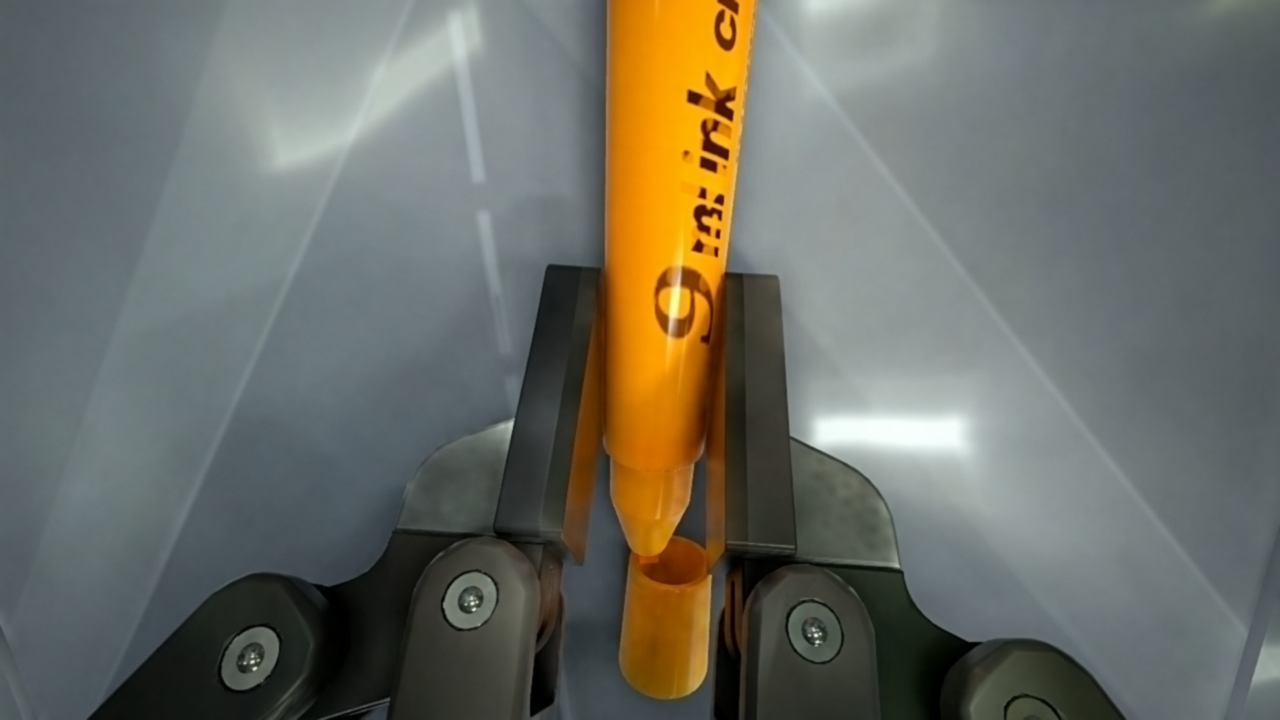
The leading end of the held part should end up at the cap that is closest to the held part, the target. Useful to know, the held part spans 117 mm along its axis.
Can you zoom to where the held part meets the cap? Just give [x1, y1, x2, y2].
[540, 420, 790, 670]
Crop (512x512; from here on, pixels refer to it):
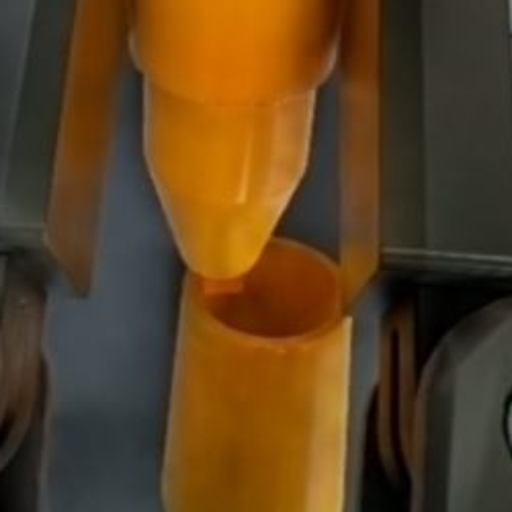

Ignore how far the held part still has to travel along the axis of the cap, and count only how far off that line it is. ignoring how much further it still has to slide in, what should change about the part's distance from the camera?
make it farther

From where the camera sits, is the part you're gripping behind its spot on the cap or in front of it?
In front

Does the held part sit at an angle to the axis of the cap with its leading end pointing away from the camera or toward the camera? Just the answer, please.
away

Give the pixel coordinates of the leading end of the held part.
(221, 292)

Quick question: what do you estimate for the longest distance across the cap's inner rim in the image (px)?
145 px

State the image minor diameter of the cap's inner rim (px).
94 px

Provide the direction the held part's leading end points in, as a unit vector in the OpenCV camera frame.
[-0.05, 0.92, 0.38]

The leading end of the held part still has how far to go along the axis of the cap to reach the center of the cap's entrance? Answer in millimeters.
2 mm

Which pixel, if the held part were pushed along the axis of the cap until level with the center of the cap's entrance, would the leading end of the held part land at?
(220, 307)
